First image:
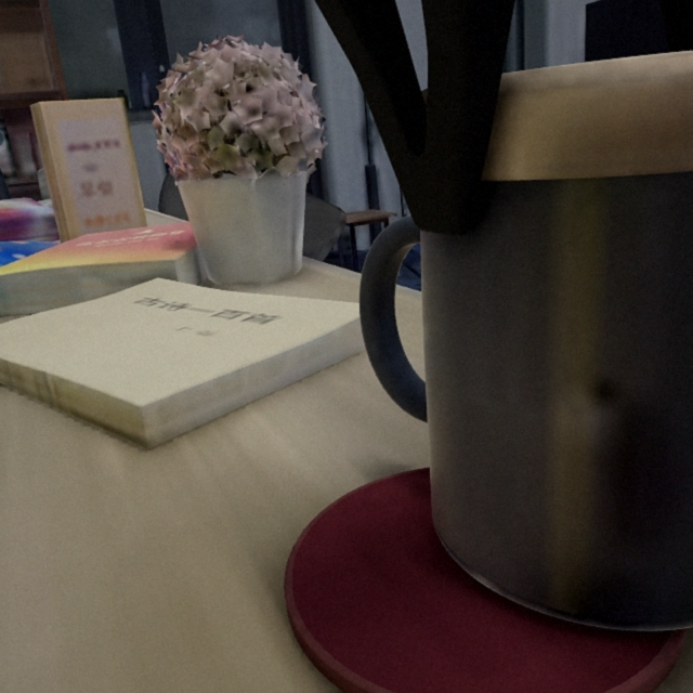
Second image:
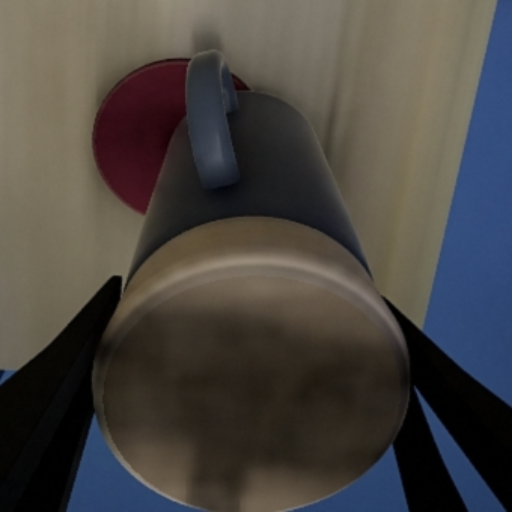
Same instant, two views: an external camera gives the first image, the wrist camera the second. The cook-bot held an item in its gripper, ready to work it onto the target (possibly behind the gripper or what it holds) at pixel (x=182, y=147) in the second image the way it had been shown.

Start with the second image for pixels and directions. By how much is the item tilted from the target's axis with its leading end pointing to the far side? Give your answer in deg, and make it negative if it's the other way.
0

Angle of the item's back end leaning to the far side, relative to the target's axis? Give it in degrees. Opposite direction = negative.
0

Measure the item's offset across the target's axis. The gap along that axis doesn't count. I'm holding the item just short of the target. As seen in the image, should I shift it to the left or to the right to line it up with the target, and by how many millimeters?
To the left, 32.7 mm

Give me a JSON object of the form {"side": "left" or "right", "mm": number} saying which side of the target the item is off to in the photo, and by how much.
{"side": "right", "mm": 32.7}

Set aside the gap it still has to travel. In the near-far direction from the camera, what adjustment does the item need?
Move it nearer the camera.

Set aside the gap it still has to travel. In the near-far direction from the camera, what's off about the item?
It's too far from the camera.
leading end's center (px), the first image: (590, 518)
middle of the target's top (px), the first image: (473, 557)
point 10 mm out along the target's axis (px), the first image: (472, 521)
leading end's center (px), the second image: (244, 163)
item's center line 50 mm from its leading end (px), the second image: (247, 234)
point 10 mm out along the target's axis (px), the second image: (179, 157)
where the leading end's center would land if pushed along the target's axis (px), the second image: (244, 161)
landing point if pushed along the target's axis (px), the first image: (589, 524)

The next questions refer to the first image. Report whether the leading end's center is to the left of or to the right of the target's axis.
right
